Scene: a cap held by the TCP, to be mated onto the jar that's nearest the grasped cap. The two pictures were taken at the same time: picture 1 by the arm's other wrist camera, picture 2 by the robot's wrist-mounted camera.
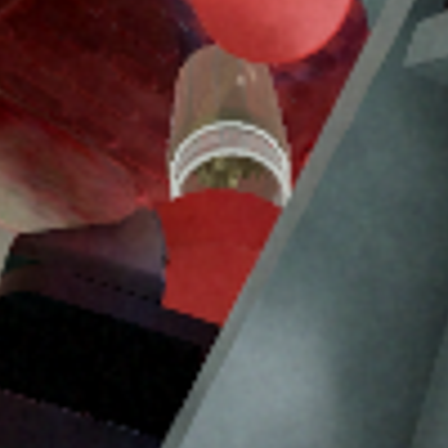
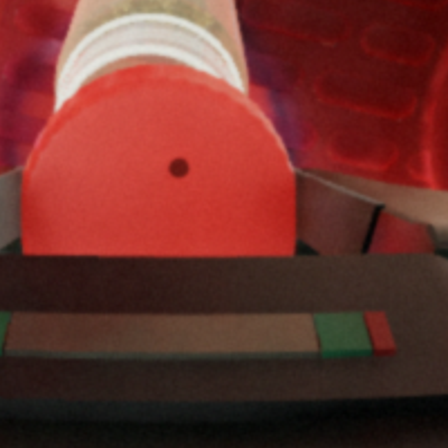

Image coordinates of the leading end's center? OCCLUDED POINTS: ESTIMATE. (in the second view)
(158, 195)

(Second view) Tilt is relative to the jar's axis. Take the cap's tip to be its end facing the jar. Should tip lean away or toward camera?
toward

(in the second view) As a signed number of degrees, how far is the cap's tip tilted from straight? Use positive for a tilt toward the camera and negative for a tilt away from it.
-12.9°

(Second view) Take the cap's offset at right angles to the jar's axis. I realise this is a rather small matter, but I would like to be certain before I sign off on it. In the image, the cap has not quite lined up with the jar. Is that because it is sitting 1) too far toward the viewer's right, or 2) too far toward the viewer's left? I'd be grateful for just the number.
1

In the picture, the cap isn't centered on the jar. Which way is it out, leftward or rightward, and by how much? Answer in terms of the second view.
Rightward, 3 mm

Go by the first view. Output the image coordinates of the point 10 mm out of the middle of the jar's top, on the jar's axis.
(232, 221)

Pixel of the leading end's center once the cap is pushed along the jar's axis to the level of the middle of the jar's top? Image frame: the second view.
(161, 133)

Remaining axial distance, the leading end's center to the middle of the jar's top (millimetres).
27 mm

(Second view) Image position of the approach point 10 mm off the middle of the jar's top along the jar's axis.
(146, 156)

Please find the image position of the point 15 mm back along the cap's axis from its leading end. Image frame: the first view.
(219, 299)

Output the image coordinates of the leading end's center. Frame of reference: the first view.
(224, 253)

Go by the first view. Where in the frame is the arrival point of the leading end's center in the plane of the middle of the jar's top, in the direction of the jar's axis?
(222, 201)

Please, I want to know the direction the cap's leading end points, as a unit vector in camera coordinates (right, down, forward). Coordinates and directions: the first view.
[0.10, -0.59, 0.80]

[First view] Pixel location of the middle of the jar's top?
(231, 203)

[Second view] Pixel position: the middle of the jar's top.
(147, 134)

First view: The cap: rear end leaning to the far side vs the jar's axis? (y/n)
yes

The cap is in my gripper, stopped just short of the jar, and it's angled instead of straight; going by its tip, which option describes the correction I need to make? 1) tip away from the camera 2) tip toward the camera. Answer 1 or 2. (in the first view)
1
